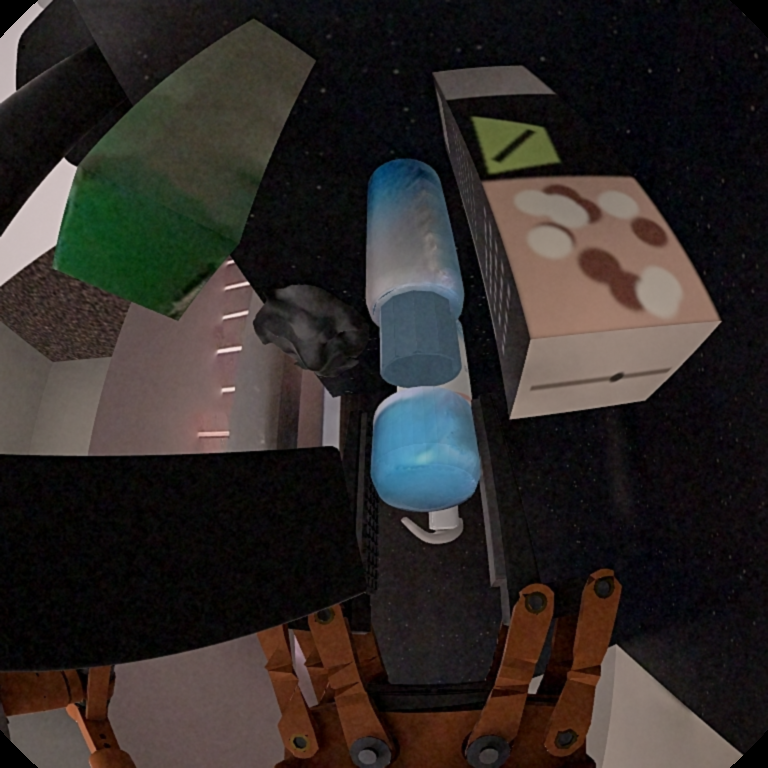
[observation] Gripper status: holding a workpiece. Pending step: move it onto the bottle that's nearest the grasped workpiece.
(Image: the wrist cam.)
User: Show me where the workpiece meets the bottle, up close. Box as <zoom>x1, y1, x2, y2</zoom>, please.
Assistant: <zoom>300, 290, 550, 540</zoom>
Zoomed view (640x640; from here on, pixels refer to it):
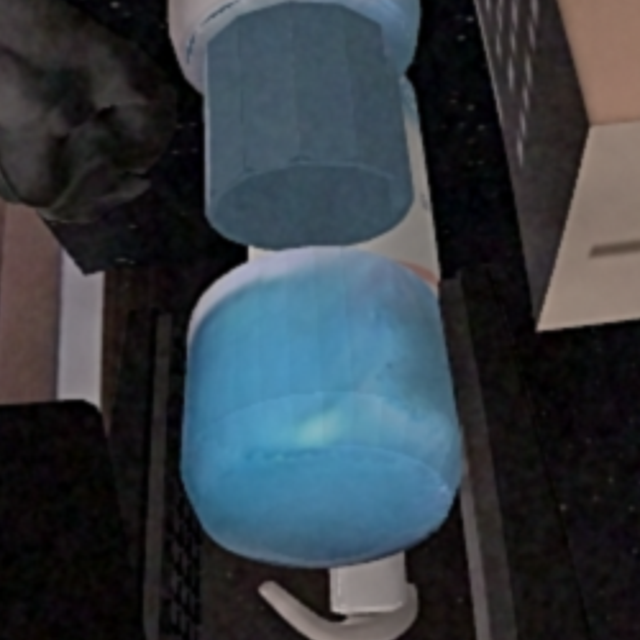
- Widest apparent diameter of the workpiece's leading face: 255 px
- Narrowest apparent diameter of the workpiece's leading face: 165 px
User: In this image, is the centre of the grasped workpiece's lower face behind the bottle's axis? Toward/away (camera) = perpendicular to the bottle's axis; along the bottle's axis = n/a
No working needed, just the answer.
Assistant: Yes
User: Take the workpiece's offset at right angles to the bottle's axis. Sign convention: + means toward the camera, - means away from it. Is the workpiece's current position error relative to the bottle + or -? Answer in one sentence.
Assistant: The error is -.
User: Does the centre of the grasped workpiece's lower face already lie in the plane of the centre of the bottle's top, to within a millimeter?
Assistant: No
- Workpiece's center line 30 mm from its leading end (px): (324, 513)
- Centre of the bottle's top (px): (309, 211)
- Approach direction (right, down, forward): [-0.02, -0.91, 0.41]
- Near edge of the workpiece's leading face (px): (310, 246)
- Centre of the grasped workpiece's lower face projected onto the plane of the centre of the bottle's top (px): (308, 218)
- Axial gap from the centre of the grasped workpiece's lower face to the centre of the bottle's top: 20.2 mm
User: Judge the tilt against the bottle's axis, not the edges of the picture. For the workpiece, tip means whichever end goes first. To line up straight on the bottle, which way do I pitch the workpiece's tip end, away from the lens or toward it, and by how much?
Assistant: Toward the lens, 22°
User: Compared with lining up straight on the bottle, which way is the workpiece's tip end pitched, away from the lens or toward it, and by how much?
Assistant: Away from the lens, 22°
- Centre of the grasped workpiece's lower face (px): (316, 338)
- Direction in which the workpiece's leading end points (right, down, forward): [0.03, -0.69, 0.72]
